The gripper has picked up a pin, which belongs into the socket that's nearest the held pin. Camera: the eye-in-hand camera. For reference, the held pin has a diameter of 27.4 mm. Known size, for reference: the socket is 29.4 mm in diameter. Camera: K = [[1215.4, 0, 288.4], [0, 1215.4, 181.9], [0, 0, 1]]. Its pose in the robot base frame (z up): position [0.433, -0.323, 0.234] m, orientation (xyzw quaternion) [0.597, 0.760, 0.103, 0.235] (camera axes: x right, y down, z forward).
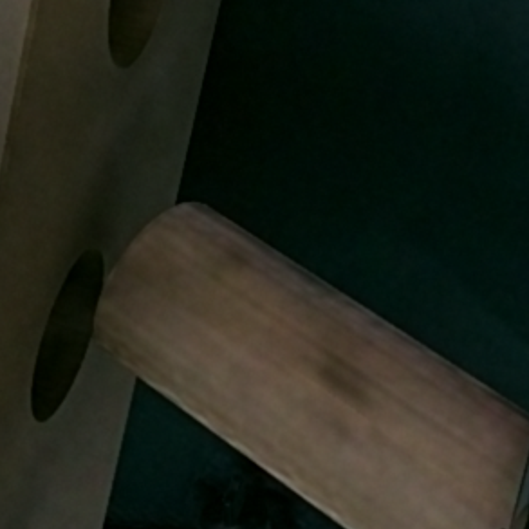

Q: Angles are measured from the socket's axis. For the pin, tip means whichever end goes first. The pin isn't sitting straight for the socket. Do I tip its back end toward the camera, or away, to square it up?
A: Away
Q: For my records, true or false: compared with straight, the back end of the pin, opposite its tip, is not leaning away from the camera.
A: True
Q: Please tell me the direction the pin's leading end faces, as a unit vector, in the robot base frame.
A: [-0.11, -0.93, -0.34]
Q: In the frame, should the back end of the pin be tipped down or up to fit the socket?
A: up
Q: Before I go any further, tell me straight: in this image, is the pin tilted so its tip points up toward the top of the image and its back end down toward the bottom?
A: Yes
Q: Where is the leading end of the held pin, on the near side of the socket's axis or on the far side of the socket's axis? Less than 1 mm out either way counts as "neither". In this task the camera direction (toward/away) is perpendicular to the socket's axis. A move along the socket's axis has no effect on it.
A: Near side
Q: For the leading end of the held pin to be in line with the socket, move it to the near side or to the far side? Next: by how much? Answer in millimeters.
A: Far side, 7.6 mm
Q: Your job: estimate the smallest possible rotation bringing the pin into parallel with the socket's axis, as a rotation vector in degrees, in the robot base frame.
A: [-20, 0, 6]
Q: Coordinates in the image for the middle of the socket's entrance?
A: (69, 333)
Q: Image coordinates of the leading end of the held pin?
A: (150, 274)
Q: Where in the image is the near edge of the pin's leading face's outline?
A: (117, 255)
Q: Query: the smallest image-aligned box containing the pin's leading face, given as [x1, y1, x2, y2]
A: [89, 198, 207, 349]
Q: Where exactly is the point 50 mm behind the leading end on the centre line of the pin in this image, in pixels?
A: (417, 457)
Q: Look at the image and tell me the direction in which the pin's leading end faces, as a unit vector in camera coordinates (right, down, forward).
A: [-0.79, -0.49, 0.36]
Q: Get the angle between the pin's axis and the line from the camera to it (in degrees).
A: 66°
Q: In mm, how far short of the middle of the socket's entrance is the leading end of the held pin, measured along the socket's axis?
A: 11.6 mm
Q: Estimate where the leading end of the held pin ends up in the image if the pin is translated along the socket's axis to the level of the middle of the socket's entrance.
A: (81, 254)
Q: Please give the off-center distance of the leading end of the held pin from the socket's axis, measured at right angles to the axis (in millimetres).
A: 14.7 mm
